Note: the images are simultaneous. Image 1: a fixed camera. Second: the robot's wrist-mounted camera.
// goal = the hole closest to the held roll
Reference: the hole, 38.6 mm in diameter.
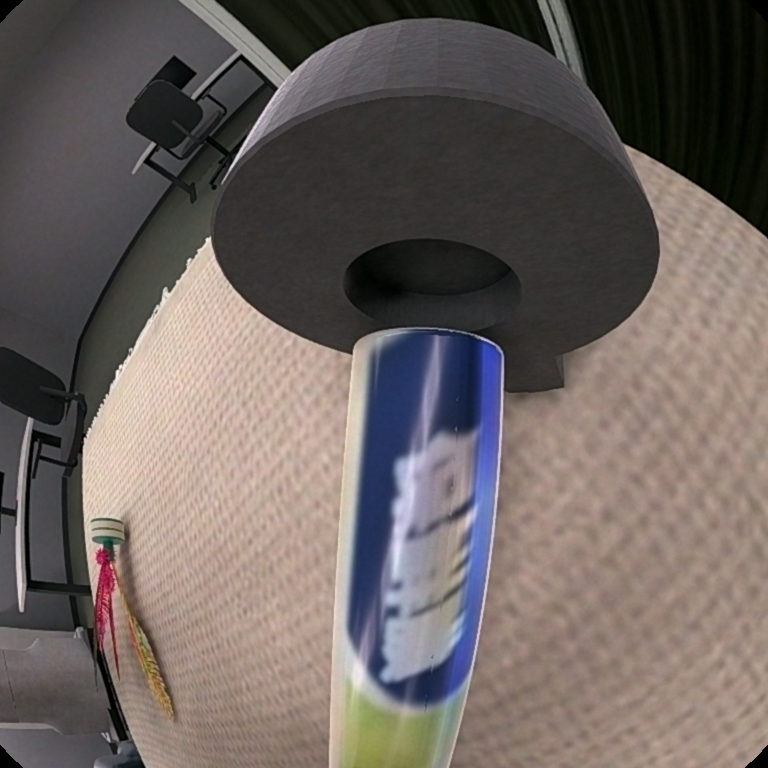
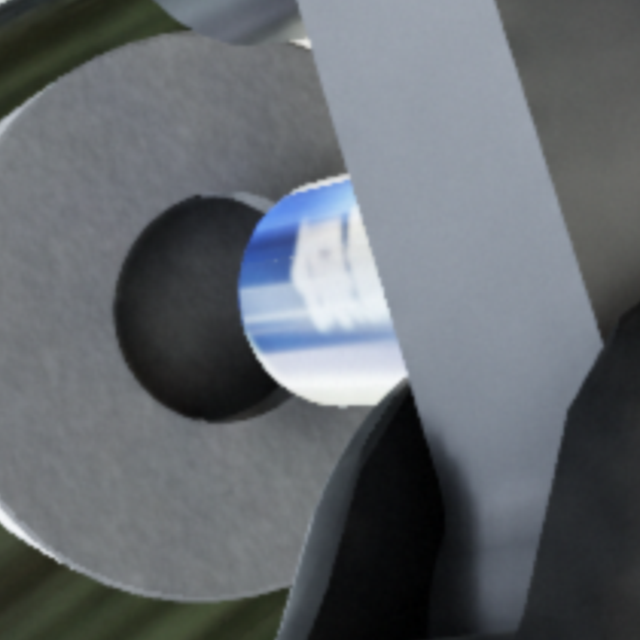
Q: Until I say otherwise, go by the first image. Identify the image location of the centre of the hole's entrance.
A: (432, 295)
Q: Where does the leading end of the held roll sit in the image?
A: (428, 348)
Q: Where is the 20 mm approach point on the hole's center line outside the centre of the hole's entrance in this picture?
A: (425, 384)
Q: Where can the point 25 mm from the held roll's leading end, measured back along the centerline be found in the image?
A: (423, 447)
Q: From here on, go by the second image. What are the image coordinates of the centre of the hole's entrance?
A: (227, 305)
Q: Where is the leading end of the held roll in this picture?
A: (336, 291)
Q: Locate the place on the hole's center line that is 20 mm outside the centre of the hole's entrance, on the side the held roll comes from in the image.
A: (263, 303)
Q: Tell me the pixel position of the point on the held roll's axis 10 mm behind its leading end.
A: (363, 288)
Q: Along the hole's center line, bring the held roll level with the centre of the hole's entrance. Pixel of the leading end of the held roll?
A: (326, 292)
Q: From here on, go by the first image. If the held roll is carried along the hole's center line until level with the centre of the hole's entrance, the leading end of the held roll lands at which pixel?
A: (430, 331)
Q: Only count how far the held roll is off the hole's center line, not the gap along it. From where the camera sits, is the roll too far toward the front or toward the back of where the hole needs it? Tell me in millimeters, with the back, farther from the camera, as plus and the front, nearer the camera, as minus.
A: +18.0 mm
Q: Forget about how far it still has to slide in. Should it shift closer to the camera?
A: Yes
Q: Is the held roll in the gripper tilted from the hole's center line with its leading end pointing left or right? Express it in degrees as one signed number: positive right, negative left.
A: -1
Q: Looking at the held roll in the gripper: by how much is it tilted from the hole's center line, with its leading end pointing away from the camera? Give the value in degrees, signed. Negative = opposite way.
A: -7
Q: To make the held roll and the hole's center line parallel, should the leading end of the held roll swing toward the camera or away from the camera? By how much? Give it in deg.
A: away, 7°
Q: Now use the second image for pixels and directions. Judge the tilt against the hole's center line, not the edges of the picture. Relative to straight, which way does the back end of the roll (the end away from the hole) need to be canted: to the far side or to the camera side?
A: Camera side
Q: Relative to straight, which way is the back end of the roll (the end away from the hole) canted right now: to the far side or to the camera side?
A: Far side
